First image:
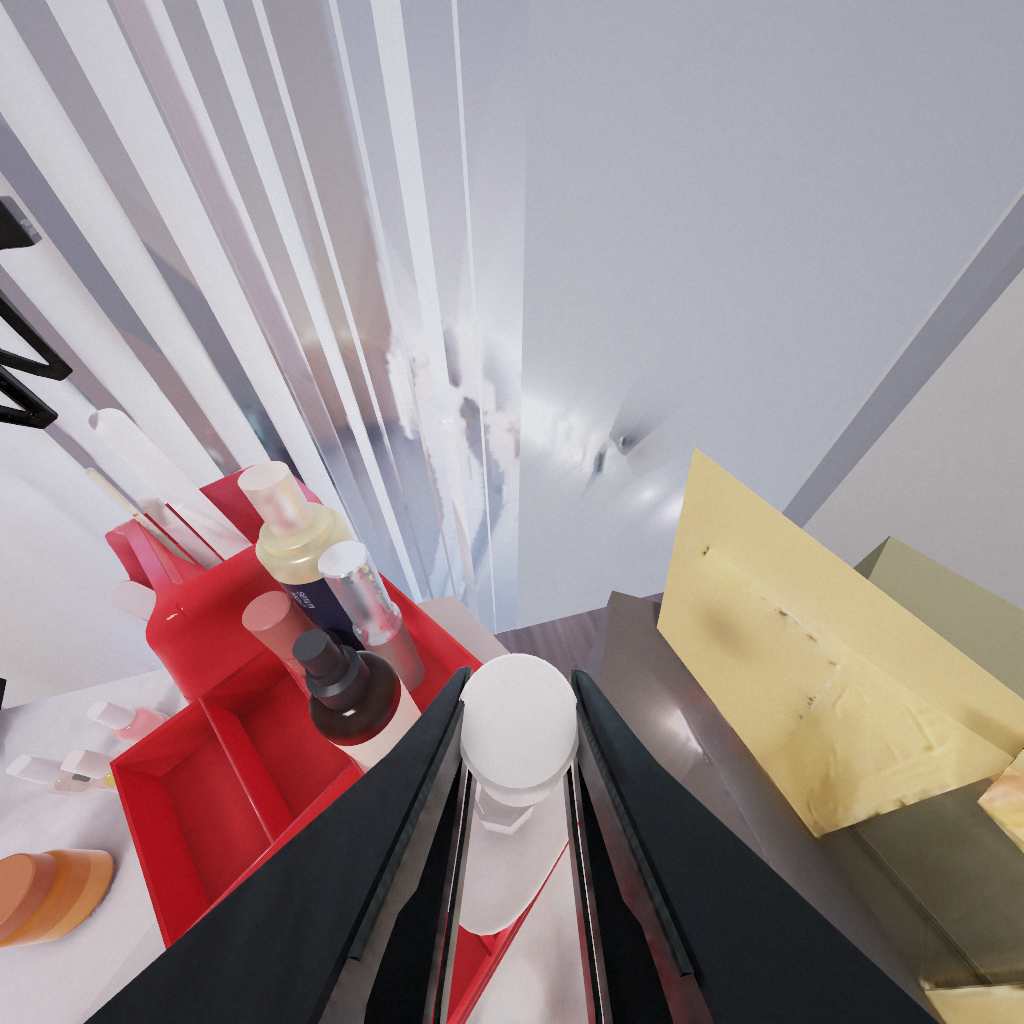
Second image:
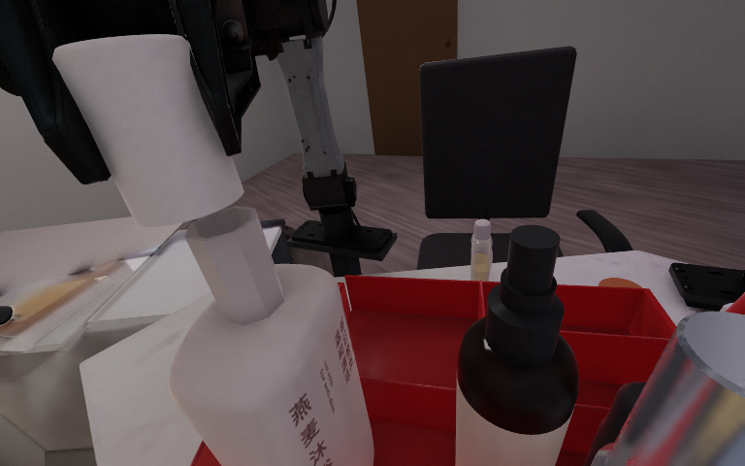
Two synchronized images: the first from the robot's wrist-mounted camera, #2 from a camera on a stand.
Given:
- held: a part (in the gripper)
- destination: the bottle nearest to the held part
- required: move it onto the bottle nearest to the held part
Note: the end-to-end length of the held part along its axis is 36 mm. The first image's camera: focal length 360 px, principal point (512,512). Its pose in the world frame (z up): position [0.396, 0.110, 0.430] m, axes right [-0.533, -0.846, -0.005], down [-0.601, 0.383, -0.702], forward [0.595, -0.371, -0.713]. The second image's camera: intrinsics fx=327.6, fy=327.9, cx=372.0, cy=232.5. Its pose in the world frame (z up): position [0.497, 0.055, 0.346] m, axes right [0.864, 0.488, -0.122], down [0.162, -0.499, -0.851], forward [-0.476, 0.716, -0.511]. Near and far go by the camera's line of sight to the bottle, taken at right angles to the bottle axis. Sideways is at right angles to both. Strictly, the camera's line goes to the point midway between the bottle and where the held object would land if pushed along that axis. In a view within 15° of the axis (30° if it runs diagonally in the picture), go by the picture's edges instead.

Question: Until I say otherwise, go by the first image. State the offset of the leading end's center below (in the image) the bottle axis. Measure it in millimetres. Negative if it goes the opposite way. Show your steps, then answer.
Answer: Leading end at (518,745), bottle at (502,778)
Gap along the axis ≈ 9.7 mm
Pushed straight on, it lands at (518,753)
Its miss has a component of 24.8 px up in the image
Scale that way ≈ 4.21 px/mm
Offset = 24.8 / 4.21 = 5.9 mm
=> -5.9
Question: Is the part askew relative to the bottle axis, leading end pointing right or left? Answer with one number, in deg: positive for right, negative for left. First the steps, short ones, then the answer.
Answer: Leading end at (518,745)
30 mm back along its center line: (517,721)
If it were straight, that would be at (519,712)
The difference has a component of 1.5 px left
At about 4.71 px/mm, that's 1.5 / 4.71 = 0.3 mm
Its back end leans asin(0.3 / 30) = 1° that way, so its leading end points right
=> 1
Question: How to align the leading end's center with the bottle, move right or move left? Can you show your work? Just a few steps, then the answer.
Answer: Leading end at (518,745), bottle at (502,778)
Gap along the axis ≈ 9.7 mm
Pushed straight on, it lands at (518,753)
Its miss has a component of 15.9 px right
Scale that way ≈ 3.49 px/mm
Offset = 15.9 / 3.49 = 4.6 mm
=> Left
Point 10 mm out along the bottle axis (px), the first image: (501,771)
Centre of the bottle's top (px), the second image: (221,222)
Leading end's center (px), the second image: (192,203)
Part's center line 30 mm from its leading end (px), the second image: (138,76)
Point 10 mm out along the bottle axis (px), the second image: (208,190)
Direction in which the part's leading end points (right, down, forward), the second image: [0.14, 0.88, 0.46]
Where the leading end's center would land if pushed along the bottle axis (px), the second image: (206,235)
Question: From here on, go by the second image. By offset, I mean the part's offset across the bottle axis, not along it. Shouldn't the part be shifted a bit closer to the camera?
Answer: No
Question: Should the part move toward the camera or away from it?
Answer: away
